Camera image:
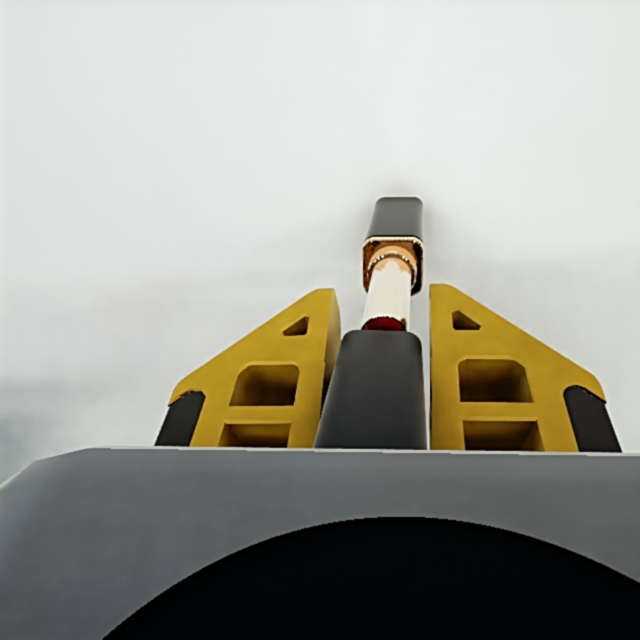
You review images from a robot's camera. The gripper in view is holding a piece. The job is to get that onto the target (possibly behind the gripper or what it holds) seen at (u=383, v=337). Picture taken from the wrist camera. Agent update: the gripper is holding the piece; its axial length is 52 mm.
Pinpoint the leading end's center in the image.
[380, 367]
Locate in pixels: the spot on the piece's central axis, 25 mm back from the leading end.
[373, 439]
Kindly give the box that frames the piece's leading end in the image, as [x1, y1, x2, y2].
[340, 328, 422, 405]
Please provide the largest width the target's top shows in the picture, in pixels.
50 px
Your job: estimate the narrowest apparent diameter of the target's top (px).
44 px
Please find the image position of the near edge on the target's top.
[386, 314]
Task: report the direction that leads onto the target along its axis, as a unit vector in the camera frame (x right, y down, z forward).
[0.15, -0.41, 0.90]
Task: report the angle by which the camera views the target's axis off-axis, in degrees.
26°
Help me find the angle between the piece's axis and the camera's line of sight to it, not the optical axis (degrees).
25°
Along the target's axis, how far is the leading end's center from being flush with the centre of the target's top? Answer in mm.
3.5 mm
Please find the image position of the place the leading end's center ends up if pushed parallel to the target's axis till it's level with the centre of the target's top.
[381, 358]
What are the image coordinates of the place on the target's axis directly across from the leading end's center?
[382, 345]
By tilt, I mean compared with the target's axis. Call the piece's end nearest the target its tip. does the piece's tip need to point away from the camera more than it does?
no
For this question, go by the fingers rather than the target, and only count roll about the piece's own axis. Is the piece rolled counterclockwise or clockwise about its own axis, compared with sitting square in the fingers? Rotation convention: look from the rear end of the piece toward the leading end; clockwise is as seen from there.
Clockwise
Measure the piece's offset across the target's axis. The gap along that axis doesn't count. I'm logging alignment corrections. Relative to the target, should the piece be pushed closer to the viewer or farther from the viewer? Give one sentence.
It should be pushed closer to the viewer.
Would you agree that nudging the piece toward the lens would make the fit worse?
No
